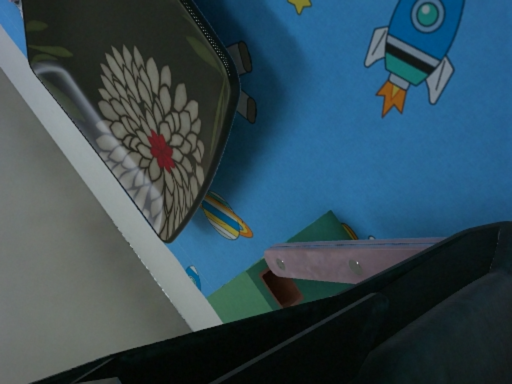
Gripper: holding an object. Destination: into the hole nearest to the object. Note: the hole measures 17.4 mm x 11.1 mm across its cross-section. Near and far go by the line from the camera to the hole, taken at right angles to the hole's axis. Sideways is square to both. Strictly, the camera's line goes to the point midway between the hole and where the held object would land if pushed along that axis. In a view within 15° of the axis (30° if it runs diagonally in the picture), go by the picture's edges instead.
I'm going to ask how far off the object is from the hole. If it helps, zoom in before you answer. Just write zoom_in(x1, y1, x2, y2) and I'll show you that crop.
zoom_in(190, 190, 350, 350)
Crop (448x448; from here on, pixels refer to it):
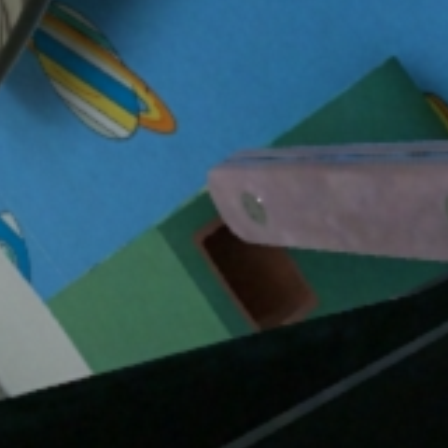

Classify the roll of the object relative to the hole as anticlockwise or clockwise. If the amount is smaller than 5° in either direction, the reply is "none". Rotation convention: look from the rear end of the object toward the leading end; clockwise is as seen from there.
none

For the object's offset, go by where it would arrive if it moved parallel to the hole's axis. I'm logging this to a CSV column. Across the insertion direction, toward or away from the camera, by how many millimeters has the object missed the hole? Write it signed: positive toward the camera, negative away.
2.7

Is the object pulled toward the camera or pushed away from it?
pulled

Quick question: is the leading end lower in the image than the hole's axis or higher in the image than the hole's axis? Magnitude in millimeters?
11.6 mm higher

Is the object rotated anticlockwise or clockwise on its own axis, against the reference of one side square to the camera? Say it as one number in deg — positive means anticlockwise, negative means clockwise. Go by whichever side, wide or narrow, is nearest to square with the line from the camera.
+32
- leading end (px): (230, 195)
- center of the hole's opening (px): (256, 270)
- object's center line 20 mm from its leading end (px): (300, 197)
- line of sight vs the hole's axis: 29°
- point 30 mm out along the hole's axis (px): (352, 221)
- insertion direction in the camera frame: [-0.38, 0.39, 0.83]
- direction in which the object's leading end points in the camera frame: [-0.45, 0.12, 0.89]
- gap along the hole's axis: 8.9 mm
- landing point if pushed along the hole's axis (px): (206, 211)
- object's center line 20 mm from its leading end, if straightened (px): (290, 156)
